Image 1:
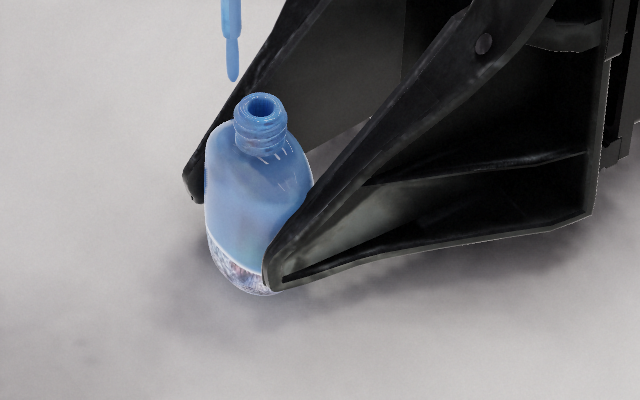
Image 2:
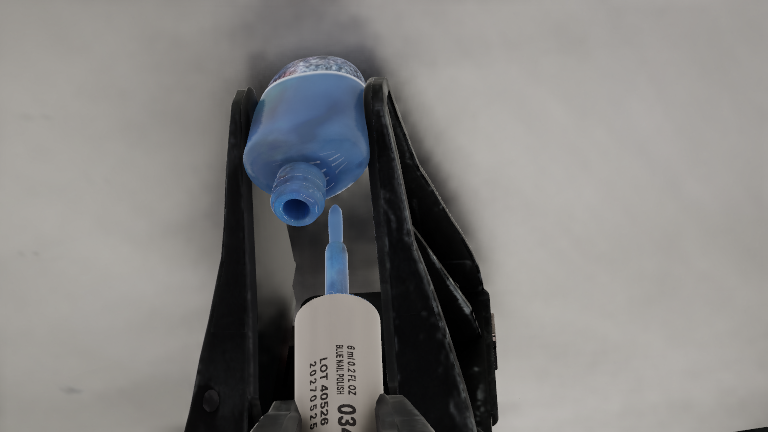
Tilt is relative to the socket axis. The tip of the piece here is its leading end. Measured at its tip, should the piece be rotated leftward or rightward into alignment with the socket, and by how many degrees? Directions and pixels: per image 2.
Rightward, 5°
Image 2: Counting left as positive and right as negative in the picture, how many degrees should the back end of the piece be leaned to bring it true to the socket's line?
5°
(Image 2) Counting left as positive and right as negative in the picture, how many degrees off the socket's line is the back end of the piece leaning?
-5°
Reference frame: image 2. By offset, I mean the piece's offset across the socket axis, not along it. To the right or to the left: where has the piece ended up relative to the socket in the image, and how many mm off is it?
To the right, 8.7 mm
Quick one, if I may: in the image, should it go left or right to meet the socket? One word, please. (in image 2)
left
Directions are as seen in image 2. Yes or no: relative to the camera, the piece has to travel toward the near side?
No
